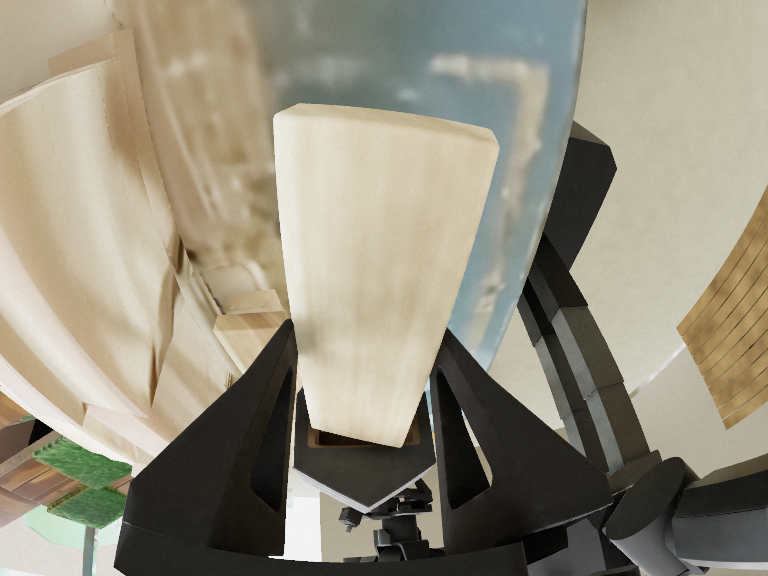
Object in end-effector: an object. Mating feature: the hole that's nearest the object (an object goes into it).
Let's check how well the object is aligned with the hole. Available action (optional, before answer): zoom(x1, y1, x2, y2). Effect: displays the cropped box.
zoom(110, 60, 570, 520)
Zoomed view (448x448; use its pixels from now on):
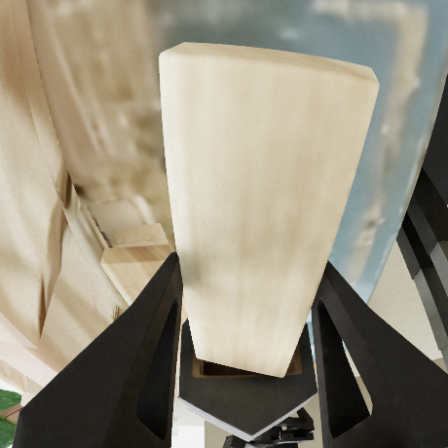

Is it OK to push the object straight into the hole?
No. Tilt the object's back end 4 degrees towards the camera, pivoting on its leading end. Roll it 16 degrees counterclockwise, as seen from its back end. Shift the object 3 mm right. Then slide it straight in.

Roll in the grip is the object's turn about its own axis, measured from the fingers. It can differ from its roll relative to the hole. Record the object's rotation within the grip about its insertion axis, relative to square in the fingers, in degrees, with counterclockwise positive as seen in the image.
-14°

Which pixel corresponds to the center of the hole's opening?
(247, 359)

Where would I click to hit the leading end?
(242, 358)

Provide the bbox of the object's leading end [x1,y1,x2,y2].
[195, 337, 287, 378]

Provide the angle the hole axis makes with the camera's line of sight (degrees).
19 degrees

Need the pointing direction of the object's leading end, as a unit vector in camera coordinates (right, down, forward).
[-0.09, 0.74, 0.66]

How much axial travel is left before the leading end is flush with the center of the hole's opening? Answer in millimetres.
2 mm

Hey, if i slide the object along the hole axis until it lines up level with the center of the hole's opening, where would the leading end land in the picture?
(242, 359)

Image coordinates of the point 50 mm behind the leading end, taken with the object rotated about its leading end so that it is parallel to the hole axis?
(245, 317)

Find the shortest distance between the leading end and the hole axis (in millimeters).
3 mm
